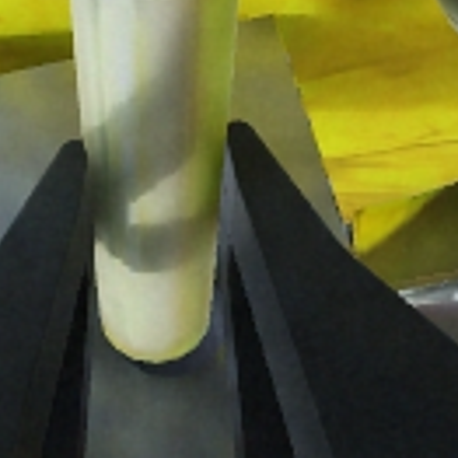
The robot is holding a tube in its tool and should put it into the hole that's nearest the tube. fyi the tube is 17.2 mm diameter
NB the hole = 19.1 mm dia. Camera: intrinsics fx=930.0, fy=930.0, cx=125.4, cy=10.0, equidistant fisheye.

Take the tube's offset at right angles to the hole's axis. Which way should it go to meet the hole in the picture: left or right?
Right
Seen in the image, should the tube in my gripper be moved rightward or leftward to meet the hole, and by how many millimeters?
Rightward, 2.1 mm
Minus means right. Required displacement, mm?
-2.1 mm
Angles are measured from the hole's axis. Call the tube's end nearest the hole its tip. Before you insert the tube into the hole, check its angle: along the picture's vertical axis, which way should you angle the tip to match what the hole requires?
Up
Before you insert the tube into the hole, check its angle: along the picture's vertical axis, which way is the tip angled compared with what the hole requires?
Down
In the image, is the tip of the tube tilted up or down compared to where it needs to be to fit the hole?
down
